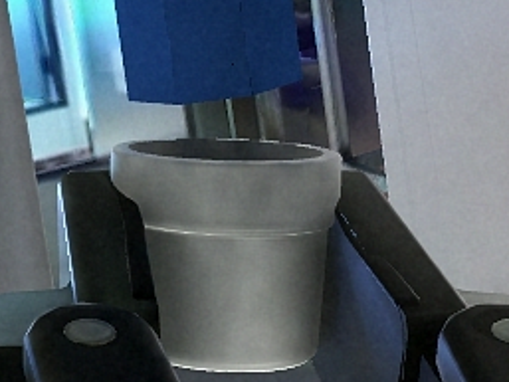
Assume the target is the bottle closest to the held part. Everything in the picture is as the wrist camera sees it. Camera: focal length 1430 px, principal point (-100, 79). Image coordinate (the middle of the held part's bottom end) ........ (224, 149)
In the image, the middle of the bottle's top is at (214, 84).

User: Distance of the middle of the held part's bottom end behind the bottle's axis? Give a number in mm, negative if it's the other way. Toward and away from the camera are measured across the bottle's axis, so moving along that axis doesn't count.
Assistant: -0.1

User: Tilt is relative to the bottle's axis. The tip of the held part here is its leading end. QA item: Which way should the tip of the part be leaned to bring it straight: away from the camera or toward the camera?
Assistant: The tip should be leaned 7° toward the camera.

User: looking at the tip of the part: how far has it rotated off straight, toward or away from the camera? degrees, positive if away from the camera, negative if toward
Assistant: +7°

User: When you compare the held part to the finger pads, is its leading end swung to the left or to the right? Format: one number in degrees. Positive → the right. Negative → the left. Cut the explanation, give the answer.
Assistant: 1
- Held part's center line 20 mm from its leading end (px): (220, 324)
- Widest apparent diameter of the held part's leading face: 231 px
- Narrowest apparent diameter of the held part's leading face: 25 px
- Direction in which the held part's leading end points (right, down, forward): [0.01, -1.00, -0.06]
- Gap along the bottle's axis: 7.5 mm
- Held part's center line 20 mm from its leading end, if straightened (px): (248, 317)
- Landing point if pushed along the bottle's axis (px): (215, 84)
